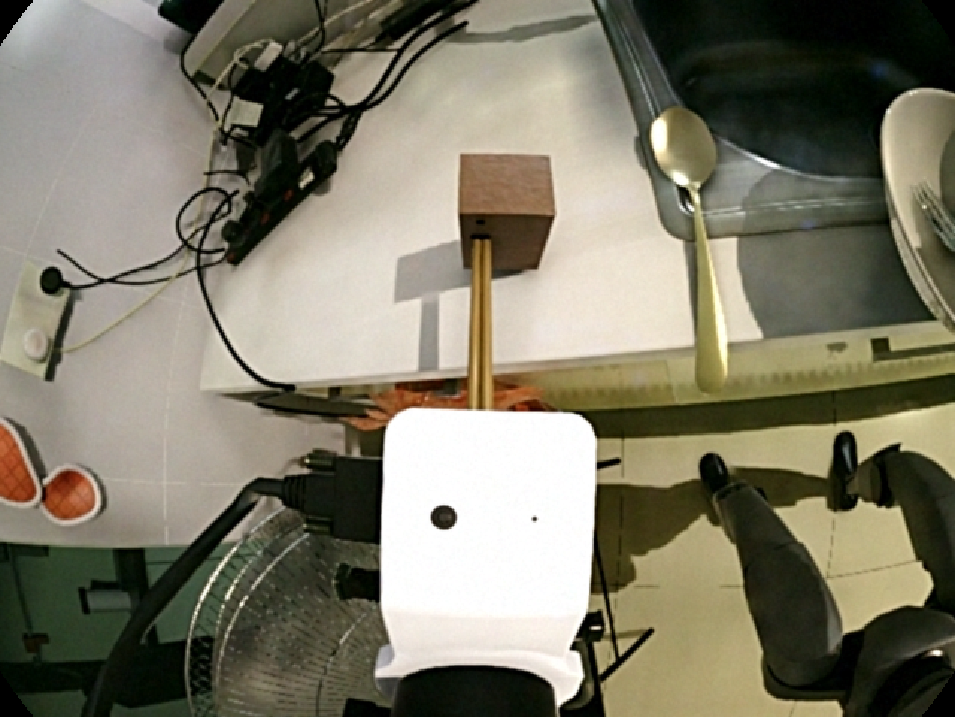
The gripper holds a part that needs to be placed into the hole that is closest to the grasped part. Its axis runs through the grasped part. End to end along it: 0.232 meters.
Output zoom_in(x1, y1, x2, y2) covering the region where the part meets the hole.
zoom_in(420, 180, 570, 330)
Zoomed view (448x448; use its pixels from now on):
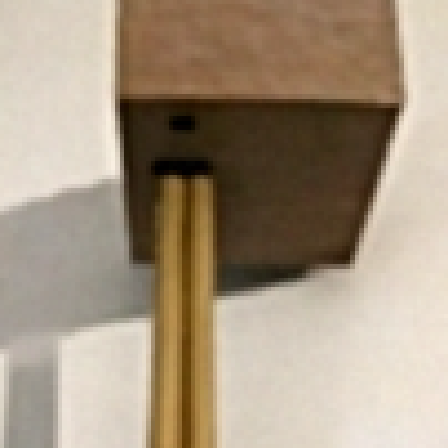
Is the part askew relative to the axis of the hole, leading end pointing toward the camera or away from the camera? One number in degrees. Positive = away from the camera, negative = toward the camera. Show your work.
Leading end at (185, 180)
30 mm back along its center line: (183, 322)
If it were straight, that would be at (185, 321)
The difference has a component of 1.4 px away from the camera
At about 2.05 px/mm, that's 1.4 / 2.05 = 0.7 mm
Its tail end leans asin(0.7 / 30) = 1° that way, so its leading end points toward the camera
Answer: -1
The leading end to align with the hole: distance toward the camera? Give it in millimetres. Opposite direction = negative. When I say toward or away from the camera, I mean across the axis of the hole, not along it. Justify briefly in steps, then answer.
Leading end at (185, 180), hole at (181, 168)
Gap along the axis ≈ 2.5 mm
Pushed straight in, it lands at (185, 169)
Its miss has a component of 1.4 px away from the camera
Scale that way ≈ 2.52 px/mm
Offset = 1.4 / 2.52 = 0.6 mm
Answer: 0.6
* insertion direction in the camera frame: [0.00, -0.98, 0.21]
